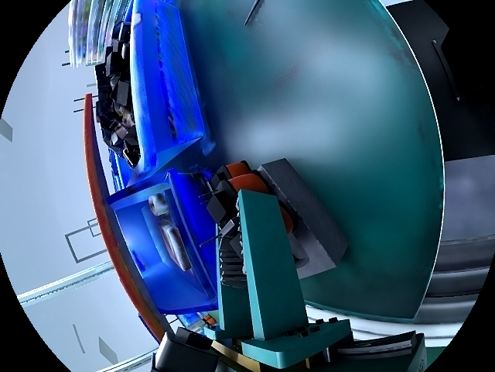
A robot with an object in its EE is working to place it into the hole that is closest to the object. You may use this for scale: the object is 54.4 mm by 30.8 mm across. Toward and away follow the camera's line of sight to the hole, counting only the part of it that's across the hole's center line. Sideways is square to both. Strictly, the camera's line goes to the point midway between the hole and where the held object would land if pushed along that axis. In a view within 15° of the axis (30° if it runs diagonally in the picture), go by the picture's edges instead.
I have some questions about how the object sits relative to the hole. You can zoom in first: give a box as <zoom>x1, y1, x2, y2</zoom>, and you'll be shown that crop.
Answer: <zoom>120, 40, 370, 290</zoom>
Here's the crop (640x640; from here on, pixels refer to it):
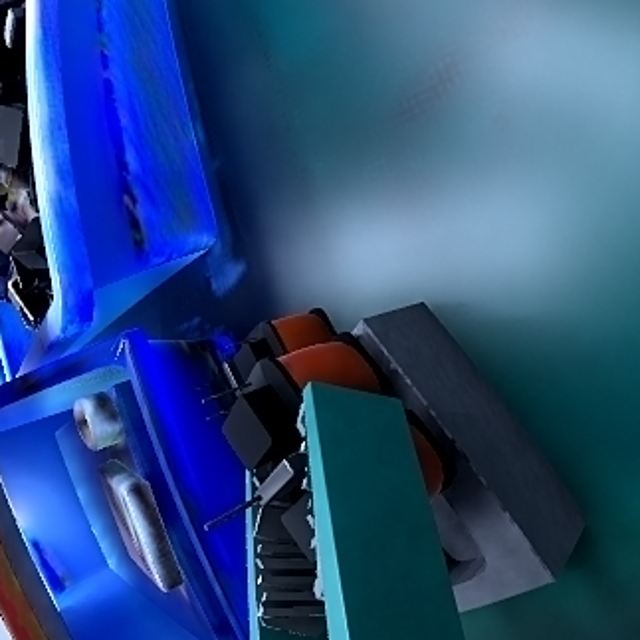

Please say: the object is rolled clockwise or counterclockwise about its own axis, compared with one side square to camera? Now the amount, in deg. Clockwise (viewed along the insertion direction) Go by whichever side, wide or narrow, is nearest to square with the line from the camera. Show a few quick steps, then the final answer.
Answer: Across its leading end, its midline runs from (323, 355) to (430, 497)
Square to the camera, that would run from (330, 347) to (421, 502)
So it's rolled about 9° counterclockwise
Answer: Counterclockwise, 9°

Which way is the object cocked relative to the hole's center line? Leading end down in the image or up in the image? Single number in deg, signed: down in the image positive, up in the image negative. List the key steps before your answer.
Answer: Leading end at (375, 424)
50 mm back along its center line: (236, 504)
If it were straight, that would be at (234, 501)
The difference has a component of 3.2 px down in the image
At about 4.45 px/mm, that's 3.2 / 4.45 = 0.7 mm
Its back end leans asin(0.7 / 50) = 1° that way, so its leading end points up in the image
Answer: -1

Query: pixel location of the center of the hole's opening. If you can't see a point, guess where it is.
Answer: (411, 515)

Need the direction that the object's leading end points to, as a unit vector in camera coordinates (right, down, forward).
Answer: [0.69, -0.28, 0.67]

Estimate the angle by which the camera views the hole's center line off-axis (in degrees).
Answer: 48°

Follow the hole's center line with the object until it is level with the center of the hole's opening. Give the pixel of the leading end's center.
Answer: (386, 419)
